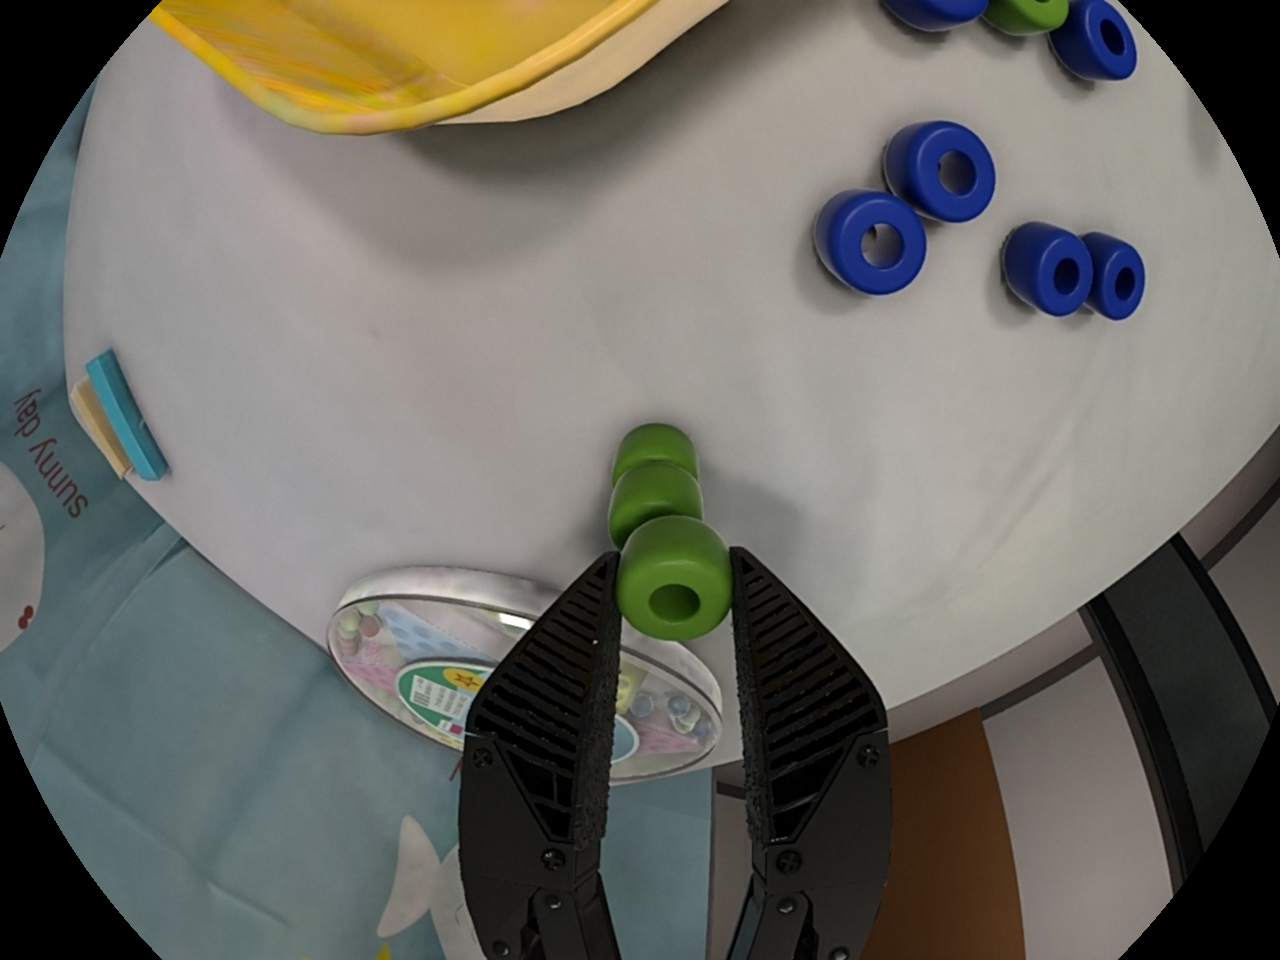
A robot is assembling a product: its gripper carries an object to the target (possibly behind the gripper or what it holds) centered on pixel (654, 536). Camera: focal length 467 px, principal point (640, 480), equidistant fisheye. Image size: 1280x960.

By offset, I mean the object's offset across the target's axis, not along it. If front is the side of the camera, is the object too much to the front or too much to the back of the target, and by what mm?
Too much to the front, 4 mm.
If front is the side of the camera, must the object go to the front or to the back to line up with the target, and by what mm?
To the back, 4 mm.
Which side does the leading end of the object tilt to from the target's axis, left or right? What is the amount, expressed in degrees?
0 degrees
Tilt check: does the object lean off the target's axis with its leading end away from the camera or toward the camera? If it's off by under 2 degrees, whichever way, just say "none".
away
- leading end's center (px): (675, 556)
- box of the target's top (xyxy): [609, 502, 699, 566]
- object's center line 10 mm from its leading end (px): (675, 579)
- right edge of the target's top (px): (700, 539)
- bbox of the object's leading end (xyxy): [625, 512, 726, 594]
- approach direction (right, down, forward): [0.08, -0.62, 0.78]
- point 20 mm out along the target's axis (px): (650, 592)
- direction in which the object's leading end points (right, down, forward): [0.08, -0.44, 0.89]
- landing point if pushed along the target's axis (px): (676, 528)
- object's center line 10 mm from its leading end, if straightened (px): (674, 585)
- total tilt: 12 degrees
